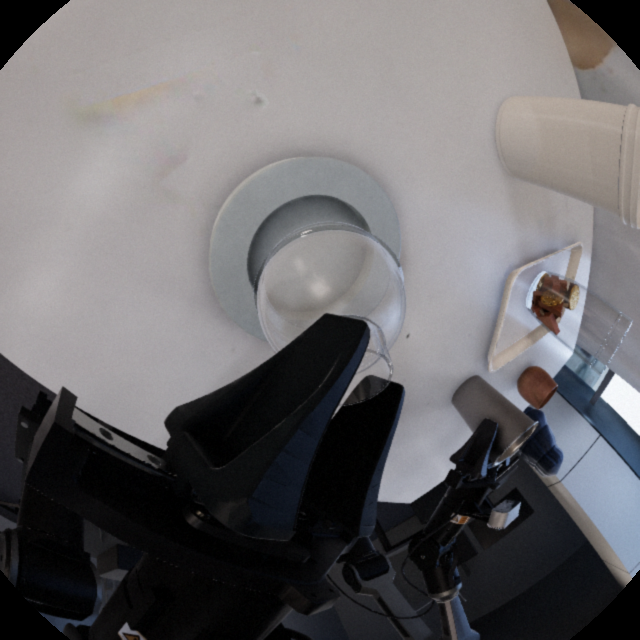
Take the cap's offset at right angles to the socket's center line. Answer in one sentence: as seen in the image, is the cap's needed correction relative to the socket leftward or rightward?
Its needed correction is leftward.
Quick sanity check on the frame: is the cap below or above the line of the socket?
Below
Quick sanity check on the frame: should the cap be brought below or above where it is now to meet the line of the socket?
Above
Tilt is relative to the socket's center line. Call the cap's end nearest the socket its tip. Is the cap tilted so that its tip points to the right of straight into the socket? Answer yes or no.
yes
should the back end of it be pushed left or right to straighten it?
right
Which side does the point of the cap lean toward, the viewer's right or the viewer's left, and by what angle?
The viewer's right, 14°
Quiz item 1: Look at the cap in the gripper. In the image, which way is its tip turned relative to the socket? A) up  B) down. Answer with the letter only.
A
